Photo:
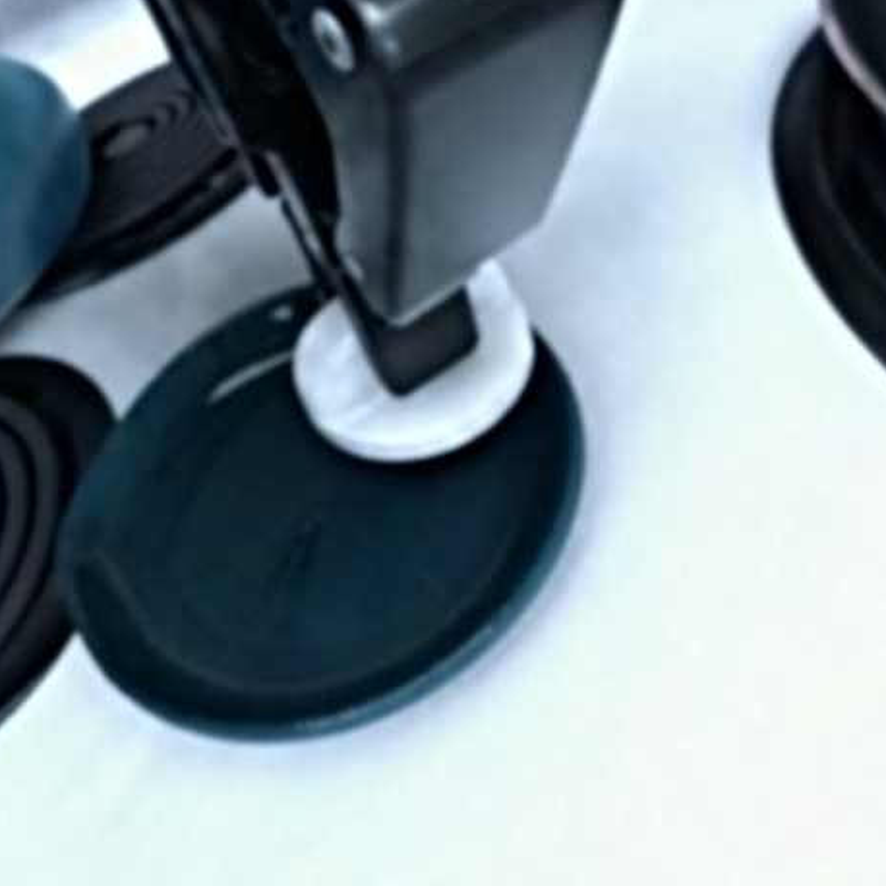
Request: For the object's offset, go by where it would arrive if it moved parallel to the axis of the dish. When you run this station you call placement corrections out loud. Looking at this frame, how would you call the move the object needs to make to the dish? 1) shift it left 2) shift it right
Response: 1
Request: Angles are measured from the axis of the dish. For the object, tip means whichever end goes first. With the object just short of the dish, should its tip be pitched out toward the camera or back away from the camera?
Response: Out toward the camera
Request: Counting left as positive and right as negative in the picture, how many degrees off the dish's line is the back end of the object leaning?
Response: -4°
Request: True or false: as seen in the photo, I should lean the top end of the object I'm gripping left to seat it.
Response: True
